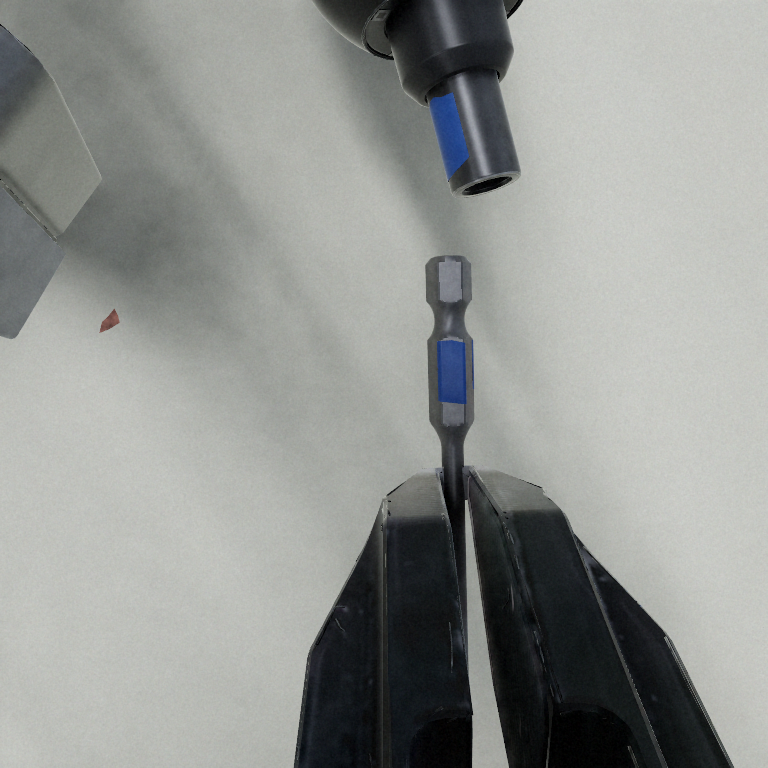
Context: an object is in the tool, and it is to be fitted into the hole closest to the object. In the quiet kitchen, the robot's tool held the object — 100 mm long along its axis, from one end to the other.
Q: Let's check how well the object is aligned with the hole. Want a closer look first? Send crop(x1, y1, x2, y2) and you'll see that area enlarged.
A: crop(240, 130, 540, 430)
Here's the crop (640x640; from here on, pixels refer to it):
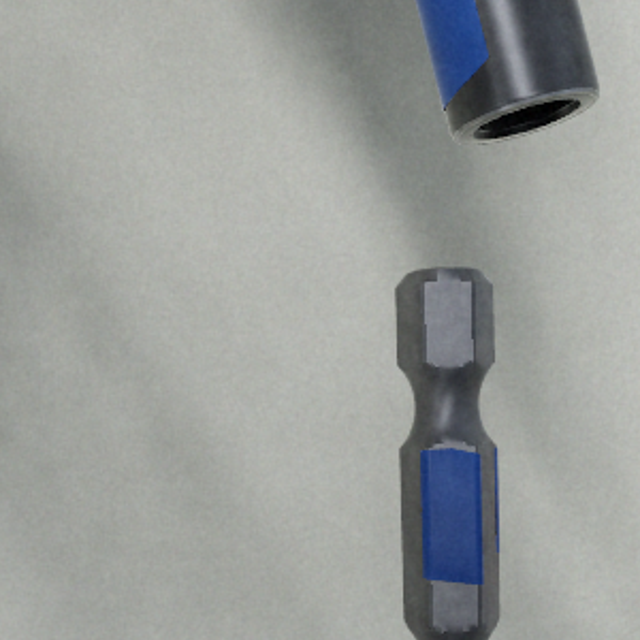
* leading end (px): (443, 271)
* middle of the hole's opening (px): (526, 119)
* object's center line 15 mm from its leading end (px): (448, 478)
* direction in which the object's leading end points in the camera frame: [-0.03, -1.00, -0.08]
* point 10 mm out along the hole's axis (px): (563, 264)
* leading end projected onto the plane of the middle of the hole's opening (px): (417, 169)
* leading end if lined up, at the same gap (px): (554, 229)
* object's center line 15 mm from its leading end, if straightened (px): (494, 471)
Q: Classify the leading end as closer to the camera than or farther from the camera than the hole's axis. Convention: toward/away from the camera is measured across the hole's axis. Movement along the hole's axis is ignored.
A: farther
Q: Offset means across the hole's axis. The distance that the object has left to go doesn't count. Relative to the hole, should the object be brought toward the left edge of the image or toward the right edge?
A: It should be brought toward the right edge.
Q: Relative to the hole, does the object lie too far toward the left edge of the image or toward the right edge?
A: It lies too far toward the left edge.
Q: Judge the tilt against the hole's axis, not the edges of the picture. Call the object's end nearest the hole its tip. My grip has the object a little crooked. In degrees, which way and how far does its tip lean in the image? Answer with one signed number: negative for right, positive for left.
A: -13°
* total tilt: 13°
